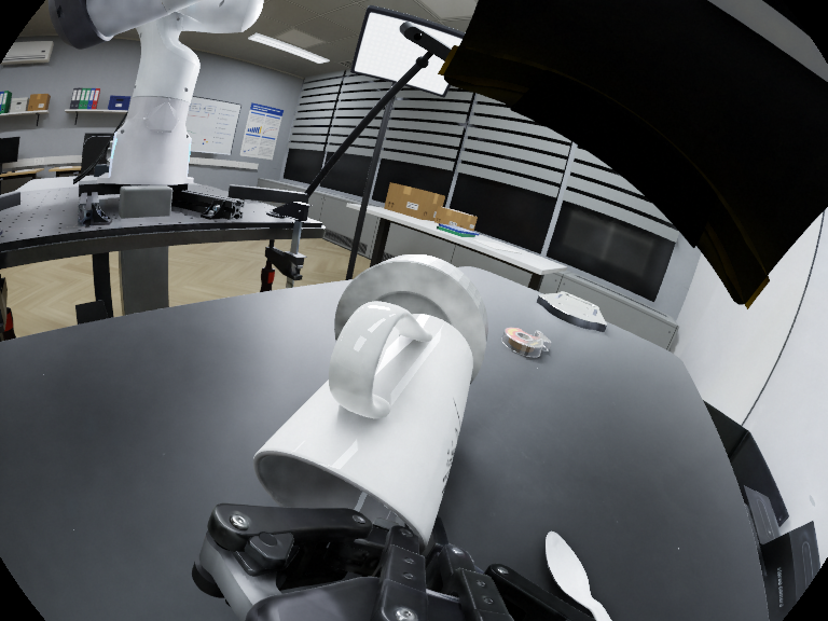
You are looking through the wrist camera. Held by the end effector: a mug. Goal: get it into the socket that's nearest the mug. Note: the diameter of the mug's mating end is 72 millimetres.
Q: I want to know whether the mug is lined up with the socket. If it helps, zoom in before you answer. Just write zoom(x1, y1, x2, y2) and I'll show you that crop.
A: zoom(280, 210, 610, 540)
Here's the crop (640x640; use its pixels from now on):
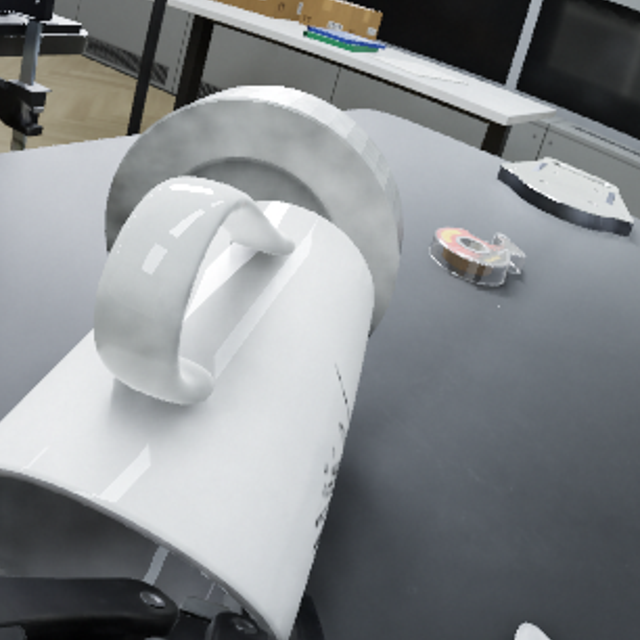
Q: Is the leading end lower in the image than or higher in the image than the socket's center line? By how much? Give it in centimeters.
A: lower, 0.2 cm
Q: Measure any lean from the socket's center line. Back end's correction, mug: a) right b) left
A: a
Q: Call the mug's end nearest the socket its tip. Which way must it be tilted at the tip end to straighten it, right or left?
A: left
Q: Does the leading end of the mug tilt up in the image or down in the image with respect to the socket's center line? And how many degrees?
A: up, 11°
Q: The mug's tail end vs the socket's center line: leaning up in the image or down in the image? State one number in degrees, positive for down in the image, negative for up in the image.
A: 11
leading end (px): [279, 285]
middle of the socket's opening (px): [242, 251]
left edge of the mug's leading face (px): [191, 270]
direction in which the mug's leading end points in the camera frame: [0.34, -0.44, 0.83]
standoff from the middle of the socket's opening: 2.1 cm
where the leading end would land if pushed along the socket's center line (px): [292, 262]
